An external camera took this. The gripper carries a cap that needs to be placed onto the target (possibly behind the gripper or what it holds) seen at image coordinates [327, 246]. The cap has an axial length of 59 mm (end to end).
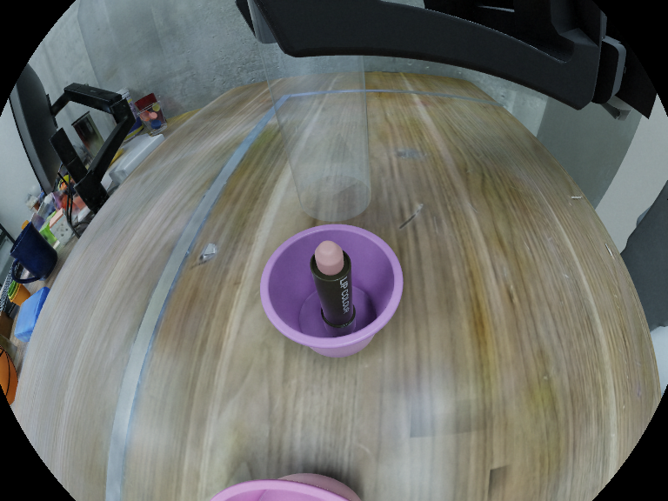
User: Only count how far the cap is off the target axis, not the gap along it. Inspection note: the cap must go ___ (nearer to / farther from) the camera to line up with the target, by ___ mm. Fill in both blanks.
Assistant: Farther from, 1.1 mm
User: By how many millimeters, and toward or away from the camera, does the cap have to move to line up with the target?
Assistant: 1.1 mm away from the camera.
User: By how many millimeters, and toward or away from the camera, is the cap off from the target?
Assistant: 1.1 mm toward the camera.
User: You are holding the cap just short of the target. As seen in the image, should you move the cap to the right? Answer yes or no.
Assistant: No
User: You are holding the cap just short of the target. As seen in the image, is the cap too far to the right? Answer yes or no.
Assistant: Yes
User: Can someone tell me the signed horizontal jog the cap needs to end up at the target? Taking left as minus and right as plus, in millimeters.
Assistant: -4.4 mm
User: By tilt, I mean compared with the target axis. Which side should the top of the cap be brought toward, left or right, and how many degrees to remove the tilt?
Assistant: Right, 2°
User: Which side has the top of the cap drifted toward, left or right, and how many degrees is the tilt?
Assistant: Left, 2°
